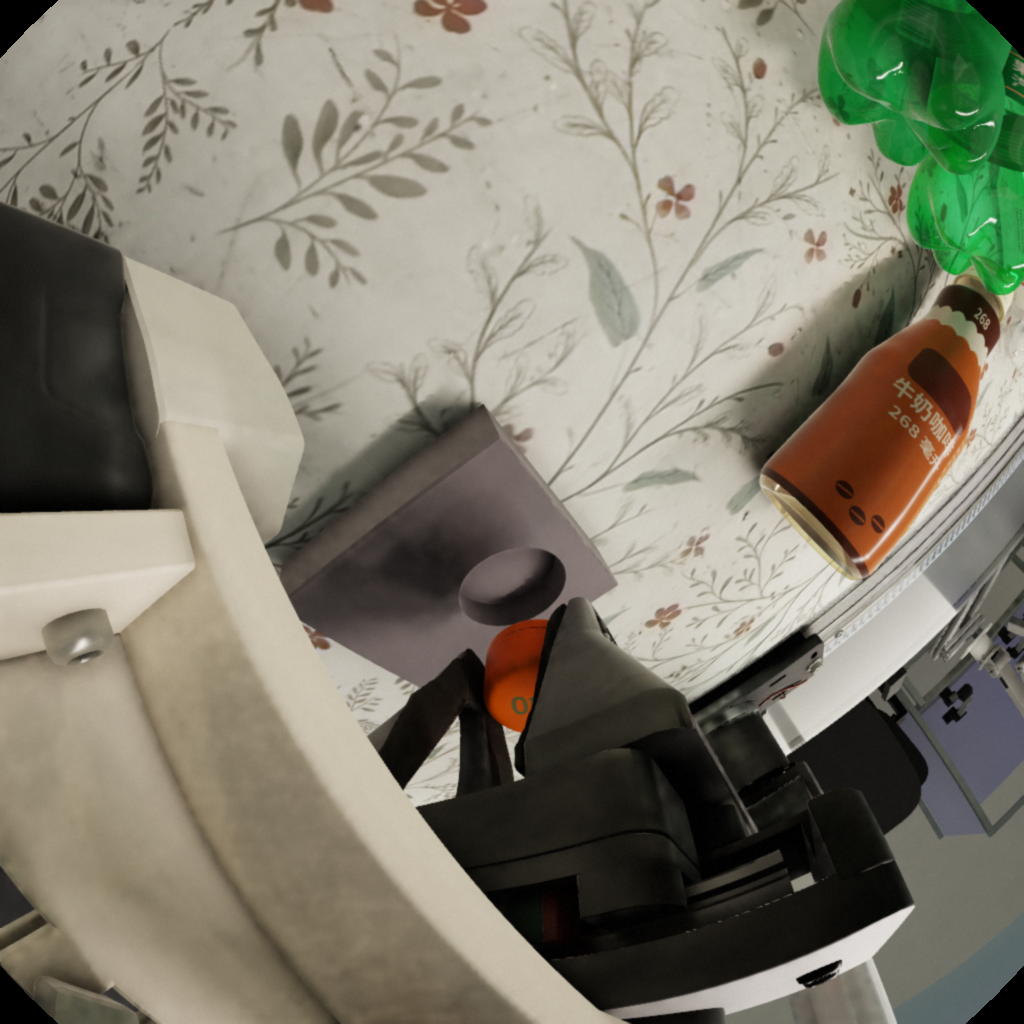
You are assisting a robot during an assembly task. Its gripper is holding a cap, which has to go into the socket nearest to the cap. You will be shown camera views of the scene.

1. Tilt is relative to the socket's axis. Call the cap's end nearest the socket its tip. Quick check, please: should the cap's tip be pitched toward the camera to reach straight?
Yes
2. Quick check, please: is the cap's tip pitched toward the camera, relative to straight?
No
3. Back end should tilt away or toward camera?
away
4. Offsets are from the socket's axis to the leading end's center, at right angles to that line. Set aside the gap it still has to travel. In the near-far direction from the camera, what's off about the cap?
It's too far from the camera.
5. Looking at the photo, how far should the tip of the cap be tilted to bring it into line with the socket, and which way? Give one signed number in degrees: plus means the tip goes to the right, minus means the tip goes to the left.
-11.9°
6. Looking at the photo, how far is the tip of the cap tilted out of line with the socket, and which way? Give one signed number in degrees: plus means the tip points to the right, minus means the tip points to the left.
11.9°
